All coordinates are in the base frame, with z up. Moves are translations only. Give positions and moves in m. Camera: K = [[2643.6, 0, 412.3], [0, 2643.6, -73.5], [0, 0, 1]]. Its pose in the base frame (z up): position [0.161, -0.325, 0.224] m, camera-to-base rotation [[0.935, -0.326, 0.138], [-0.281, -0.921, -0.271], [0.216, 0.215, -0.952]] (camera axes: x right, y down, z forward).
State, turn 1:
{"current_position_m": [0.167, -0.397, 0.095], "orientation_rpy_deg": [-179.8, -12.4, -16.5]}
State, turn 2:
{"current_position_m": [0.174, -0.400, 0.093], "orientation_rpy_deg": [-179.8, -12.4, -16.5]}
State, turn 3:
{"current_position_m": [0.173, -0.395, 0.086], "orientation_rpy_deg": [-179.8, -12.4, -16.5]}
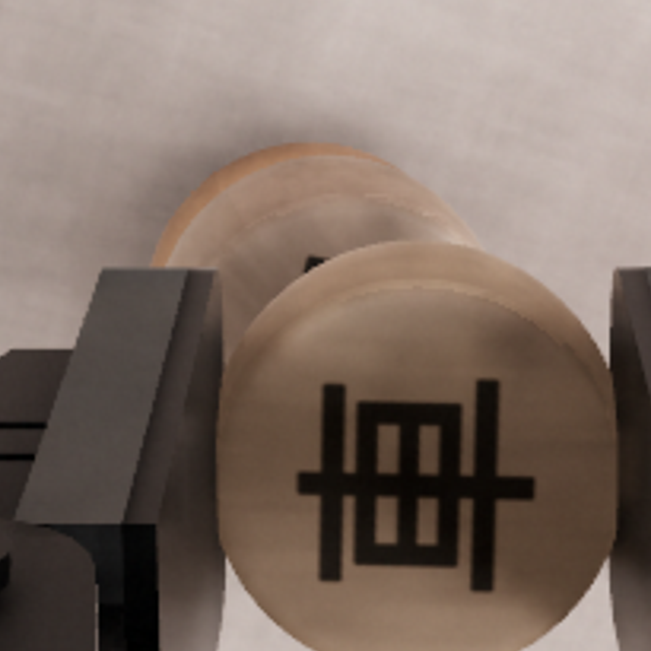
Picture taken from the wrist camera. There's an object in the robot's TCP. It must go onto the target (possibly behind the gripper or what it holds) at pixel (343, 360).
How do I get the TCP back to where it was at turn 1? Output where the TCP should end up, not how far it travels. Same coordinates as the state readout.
[0.167, -0.397, 0.095]
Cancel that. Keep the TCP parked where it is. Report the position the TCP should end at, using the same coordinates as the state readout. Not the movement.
[0.173, -0.395, 0.086]
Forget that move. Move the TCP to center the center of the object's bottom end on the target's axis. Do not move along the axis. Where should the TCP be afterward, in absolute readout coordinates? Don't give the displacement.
[0.171, -0.399, 0.086]
